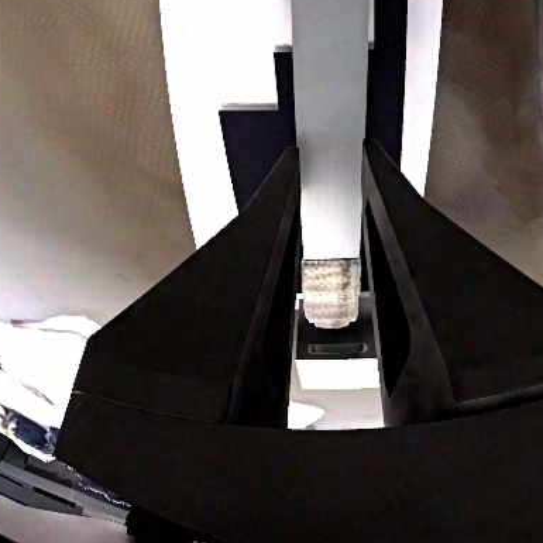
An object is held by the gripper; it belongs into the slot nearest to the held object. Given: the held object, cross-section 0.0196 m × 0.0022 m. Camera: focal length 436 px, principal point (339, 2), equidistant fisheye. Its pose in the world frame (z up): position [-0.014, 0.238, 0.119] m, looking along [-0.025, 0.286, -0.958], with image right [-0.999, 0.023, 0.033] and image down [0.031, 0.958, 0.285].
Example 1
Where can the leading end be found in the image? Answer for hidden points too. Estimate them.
(331, 326)
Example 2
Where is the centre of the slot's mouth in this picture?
(337, 348)
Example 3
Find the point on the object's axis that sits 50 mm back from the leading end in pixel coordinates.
(330, 245)
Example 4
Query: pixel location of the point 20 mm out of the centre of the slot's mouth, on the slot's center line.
(336, 325)
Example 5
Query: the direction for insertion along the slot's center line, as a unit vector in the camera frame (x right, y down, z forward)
[0.02, 0.96, 0.29]
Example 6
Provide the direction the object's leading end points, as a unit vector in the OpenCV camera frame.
[-0.01, 0.96, 0.29]
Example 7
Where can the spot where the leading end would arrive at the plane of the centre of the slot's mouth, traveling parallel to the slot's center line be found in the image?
(333, 345)
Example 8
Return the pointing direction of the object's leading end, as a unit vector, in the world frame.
[0.03, 1.00, 0.00]
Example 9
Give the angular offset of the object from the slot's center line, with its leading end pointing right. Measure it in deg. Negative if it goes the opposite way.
-2
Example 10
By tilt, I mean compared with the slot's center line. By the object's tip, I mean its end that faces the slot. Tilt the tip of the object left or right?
Right
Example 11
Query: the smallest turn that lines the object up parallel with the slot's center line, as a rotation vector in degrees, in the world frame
[0, 0, 2]
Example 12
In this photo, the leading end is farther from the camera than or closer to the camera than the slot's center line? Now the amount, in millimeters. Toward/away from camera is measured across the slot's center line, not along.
Farther, 2 mm
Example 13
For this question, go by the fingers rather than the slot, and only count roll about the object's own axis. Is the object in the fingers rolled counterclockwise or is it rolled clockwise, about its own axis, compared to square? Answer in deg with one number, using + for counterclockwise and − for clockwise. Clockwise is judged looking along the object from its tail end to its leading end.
1
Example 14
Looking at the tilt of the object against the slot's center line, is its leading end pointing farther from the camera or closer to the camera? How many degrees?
0 degrees
